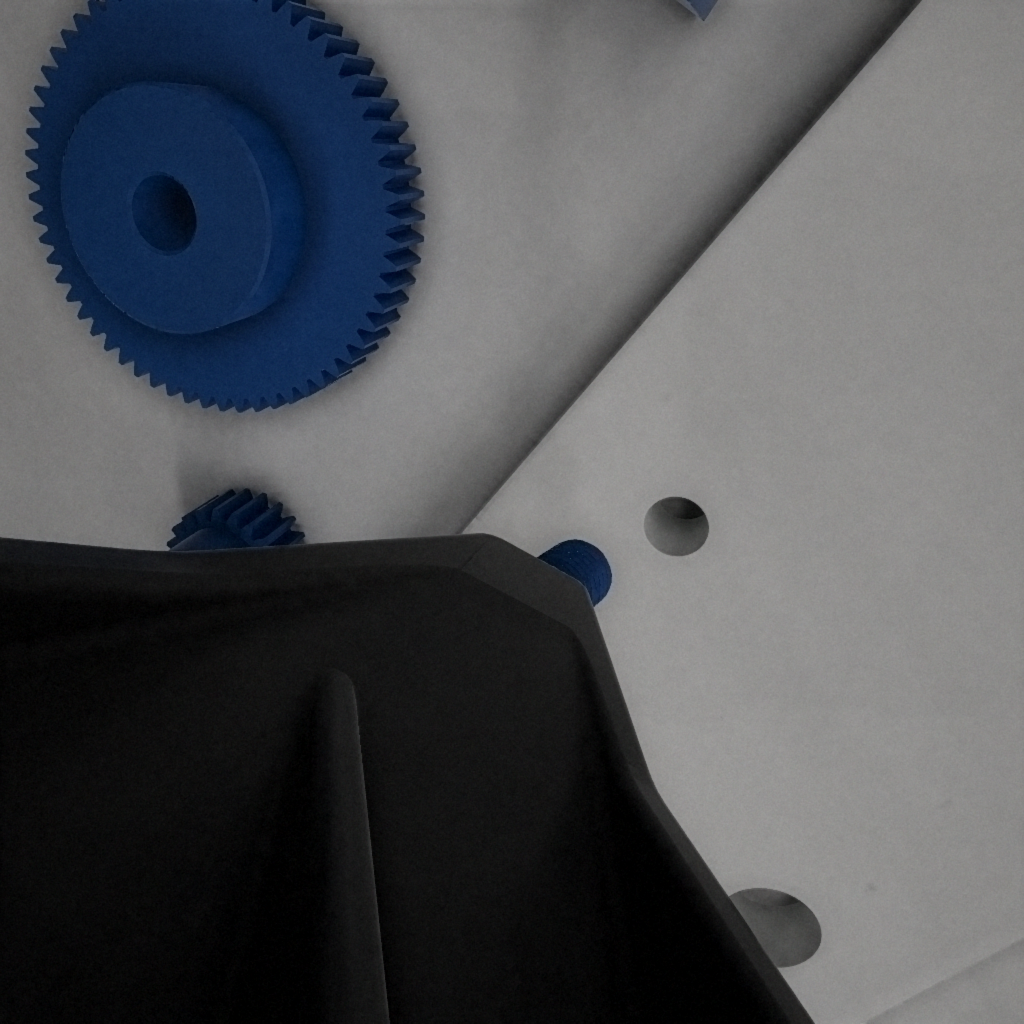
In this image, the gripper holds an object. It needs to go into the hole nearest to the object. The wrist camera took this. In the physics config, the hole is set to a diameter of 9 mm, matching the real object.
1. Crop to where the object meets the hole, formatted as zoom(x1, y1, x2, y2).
zoom(460, 370, 760, 670)
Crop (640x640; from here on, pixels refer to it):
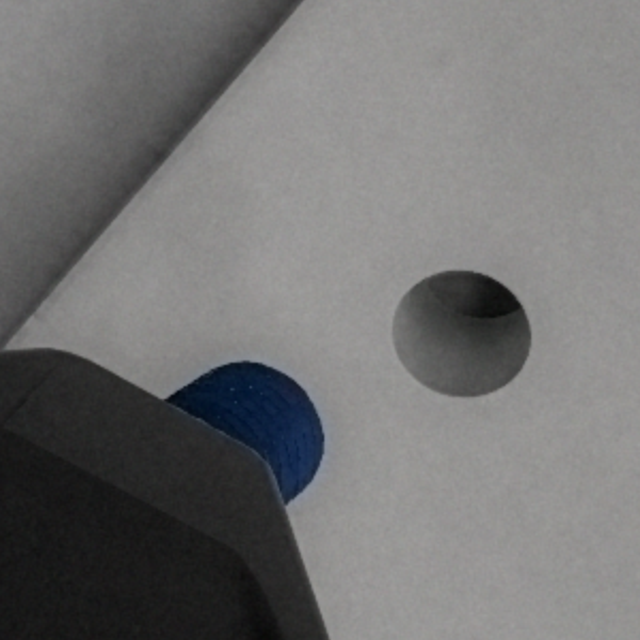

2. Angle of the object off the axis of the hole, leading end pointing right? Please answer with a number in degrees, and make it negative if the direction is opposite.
12

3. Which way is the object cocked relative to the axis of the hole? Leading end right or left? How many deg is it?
12 degrees right

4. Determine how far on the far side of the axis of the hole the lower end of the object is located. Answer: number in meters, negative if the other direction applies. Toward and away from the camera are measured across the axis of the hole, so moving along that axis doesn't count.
-0.002

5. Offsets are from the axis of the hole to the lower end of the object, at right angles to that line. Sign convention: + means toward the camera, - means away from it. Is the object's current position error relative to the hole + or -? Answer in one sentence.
The error is +.

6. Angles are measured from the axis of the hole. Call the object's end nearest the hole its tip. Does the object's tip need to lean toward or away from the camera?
It needs to lean toward the camera.

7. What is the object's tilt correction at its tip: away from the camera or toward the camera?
The tip needs 4° toward the camera.

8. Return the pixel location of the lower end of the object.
(253, 432)

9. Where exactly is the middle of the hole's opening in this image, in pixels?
(460, 335)

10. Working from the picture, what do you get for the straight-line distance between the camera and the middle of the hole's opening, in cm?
13.1 cm

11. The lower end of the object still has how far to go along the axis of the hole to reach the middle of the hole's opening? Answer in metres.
0.027 m

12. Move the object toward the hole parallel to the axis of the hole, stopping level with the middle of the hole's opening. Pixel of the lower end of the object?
(338, 261)
